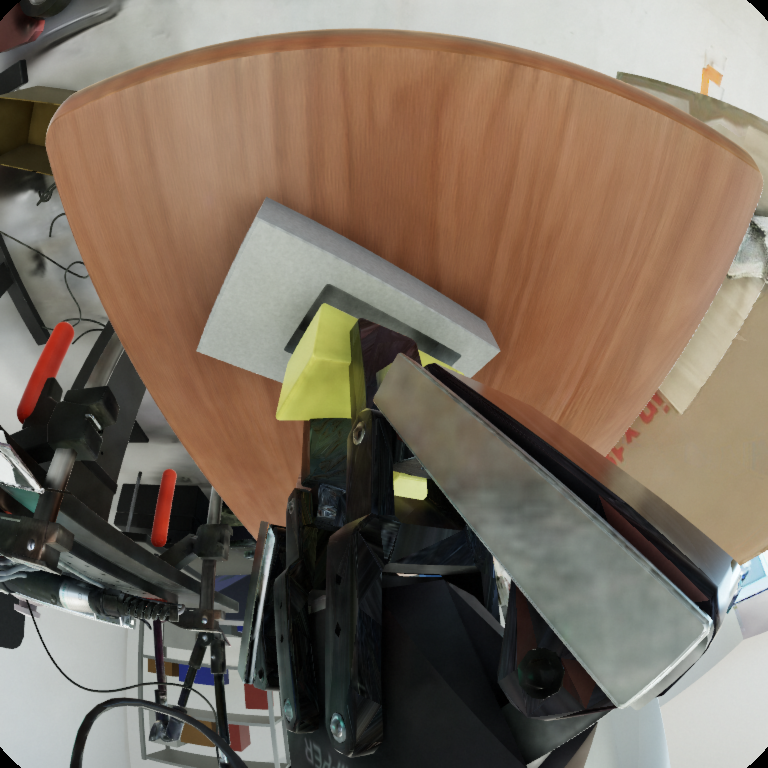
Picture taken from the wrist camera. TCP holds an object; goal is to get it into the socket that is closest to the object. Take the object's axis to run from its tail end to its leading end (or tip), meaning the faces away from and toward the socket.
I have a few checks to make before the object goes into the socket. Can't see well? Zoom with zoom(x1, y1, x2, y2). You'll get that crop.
zoom(210, 200, 510, 500)
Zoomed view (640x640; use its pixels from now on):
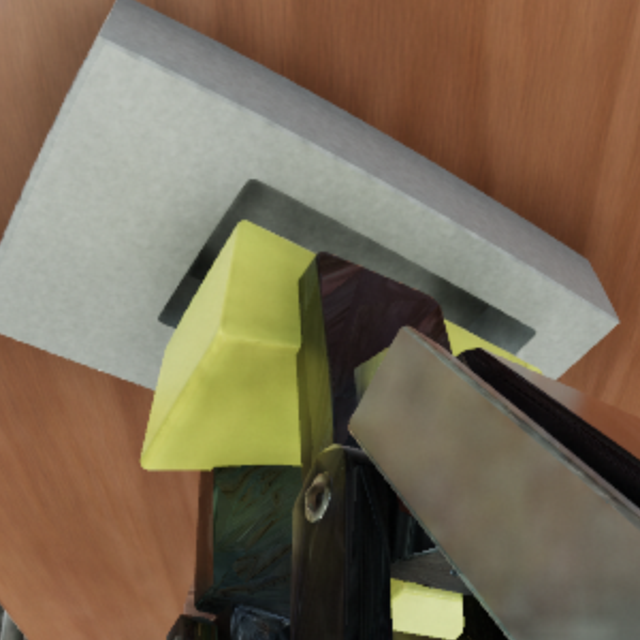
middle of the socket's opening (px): (357, 323)
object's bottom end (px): (360, 354)
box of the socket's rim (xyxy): [155, 176, 542, 430]
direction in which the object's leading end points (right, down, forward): [-0.04, -0.70, 0.71]
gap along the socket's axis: 8.8 mm
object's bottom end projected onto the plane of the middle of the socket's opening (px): (354, 320)
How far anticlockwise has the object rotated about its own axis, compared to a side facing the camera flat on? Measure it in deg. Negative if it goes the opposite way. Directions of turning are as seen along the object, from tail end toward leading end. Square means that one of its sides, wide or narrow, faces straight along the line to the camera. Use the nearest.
-33.8
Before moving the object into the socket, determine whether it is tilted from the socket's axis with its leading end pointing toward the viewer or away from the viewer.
away
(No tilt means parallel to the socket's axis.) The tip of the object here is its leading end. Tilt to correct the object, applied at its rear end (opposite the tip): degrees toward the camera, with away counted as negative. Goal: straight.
-3.0°
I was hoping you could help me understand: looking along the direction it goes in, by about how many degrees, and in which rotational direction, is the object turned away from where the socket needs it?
3.2° counterclockwise
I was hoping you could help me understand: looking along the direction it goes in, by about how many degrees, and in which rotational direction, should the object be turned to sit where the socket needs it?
3.2° clockwise
